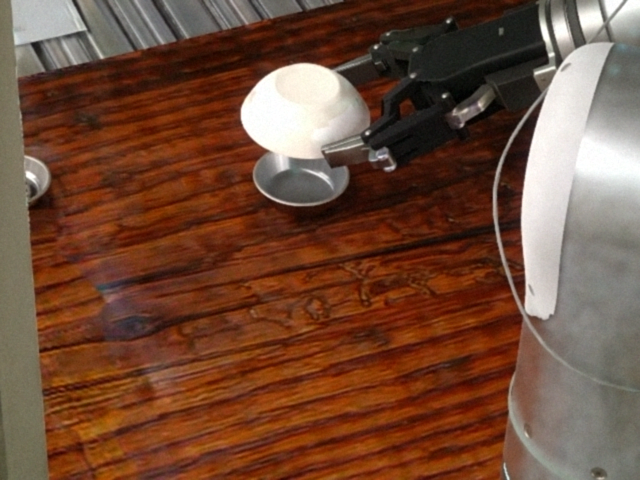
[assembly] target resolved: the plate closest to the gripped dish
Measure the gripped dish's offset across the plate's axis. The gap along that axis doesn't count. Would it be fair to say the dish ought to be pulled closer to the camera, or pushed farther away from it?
pulled
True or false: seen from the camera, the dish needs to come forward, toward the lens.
True
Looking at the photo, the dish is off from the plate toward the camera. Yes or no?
No
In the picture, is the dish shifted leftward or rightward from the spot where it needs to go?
It's shifted rightward.
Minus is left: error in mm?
1.7 mm
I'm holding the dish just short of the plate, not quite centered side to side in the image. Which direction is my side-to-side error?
Rightward.
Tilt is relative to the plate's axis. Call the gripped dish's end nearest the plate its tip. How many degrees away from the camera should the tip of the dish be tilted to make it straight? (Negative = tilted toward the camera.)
-3°
